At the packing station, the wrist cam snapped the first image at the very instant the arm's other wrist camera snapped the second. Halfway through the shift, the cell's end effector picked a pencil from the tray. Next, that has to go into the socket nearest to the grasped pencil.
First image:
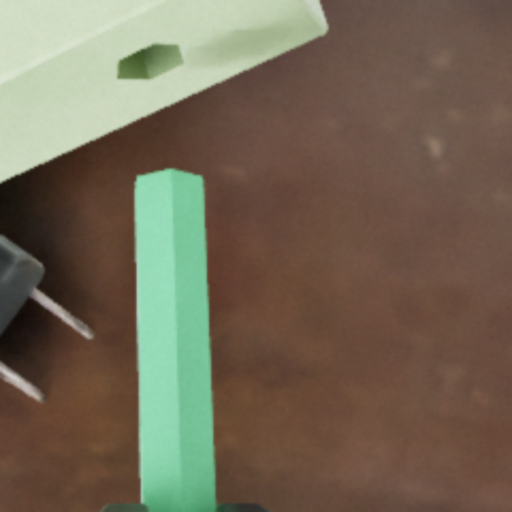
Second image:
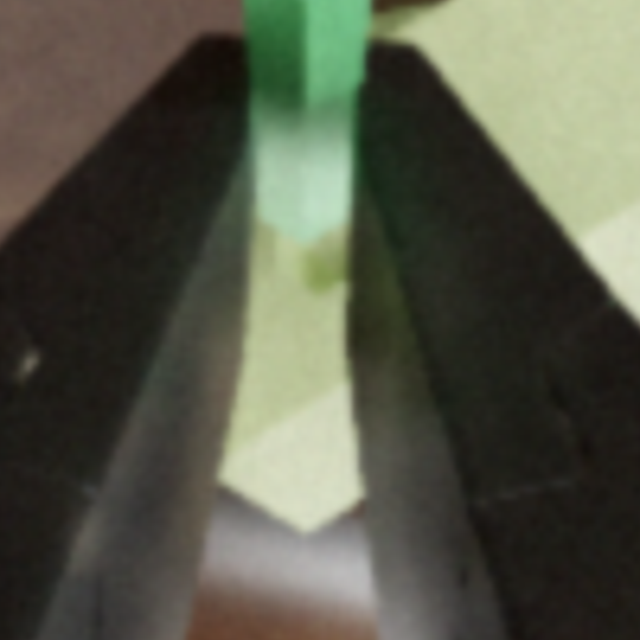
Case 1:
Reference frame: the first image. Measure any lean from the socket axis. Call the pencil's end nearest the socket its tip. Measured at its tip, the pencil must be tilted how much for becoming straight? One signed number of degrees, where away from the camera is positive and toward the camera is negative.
-7°

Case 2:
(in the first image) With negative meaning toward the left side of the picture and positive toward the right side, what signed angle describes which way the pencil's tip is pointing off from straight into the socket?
+13°

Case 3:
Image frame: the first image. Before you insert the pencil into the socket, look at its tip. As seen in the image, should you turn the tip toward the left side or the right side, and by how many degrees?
The left side, 13 degrees

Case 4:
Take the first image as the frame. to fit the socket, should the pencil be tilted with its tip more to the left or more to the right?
left

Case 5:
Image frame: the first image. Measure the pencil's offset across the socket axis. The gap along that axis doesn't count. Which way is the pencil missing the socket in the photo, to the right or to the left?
It's missing it to the left.

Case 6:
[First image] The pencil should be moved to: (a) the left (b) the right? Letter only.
b

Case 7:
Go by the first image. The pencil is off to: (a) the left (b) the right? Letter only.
a
